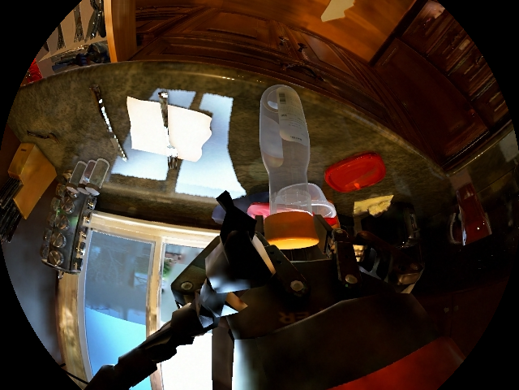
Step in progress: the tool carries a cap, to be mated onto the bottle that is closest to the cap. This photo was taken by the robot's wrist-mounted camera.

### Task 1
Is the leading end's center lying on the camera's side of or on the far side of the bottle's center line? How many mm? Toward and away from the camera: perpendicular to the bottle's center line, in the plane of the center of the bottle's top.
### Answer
Can't tell exactly from this view: probably between 7.0 mm to the camera's side and 6.0 mm to the far side. I'd look again from closer, or from another side.
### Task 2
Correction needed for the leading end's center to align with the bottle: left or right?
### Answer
Right
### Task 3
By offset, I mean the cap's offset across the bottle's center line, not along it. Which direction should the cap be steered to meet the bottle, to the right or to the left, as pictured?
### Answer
It should be steered to the right.
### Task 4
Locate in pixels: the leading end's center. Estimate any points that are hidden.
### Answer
(288, 219)
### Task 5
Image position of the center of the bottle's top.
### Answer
(291, 217)
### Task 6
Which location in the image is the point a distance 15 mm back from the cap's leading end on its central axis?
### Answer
(289, 235)
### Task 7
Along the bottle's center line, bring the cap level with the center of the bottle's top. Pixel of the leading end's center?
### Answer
(288, 216)
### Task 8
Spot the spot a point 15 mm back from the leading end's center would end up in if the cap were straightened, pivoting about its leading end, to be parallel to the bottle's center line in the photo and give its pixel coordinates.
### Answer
(289, 235)
